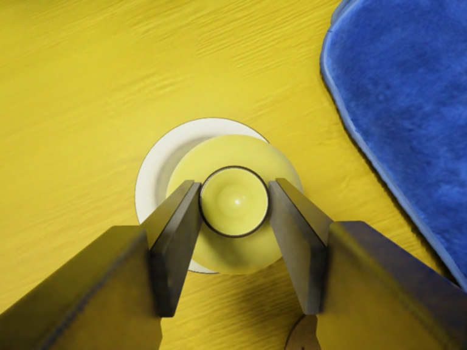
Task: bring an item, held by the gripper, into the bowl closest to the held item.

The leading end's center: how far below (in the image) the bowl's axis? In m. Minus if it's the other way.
+0.0055
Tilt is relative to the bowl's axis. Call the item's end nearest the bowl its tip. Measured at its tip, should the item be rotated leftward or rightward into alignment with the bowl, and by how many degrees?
Rightward, 4°
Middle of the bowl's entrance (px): (209, 191)
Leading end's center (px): (234, 201)
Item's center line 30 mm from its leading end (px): (234, 201)
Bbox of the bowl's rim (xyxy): [138, 120, 285, 269]
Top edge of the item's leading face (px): (234, 135)
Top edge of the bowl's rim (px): (210, 120)
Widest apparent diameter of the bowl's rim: 150 px
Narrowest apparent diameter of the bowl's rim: 144 px
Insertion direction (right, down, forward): [0.08, 0.13, 0.99]
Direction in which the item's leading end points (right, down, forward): [0.01, 0.13, 0.99]
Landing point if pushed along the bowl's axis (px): (235, 201)
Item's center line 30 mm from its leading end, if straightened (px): (229, 200)
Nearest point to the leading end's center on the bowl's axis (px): (208, 191)
